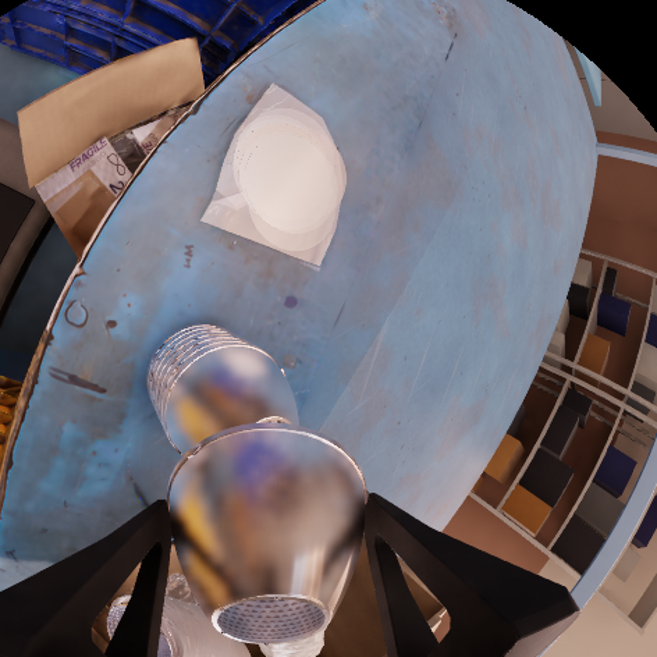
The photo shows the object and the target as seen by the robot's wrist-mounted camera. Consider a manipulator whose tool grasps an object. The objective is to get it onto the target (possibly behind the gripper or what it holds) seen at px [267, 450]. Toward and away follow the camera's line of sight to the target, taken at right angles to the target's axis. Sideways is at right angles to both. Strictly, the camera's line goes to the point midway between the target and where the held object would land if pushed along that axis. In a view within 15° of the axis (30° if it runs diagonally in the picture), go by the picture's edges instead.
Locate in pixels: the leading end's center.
[267, 508]
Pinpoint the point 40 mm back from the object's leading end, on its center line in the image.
[270, 608]
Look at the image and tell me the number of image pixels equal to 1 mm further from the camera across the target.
1.7
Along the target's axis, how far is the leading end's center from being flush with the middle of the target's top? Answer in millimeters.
28.4 mm
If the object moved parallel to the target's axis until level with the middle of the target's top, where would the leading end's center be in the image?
[235, 465]
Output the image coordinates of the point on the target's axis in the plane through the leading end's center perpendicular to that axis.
[303, 489]
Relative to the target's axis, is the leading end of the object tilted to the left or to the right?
Right
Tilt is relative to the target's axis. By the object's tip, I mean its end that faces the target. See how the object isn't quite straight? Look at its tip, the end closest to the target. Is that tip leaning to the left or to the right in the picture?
Right
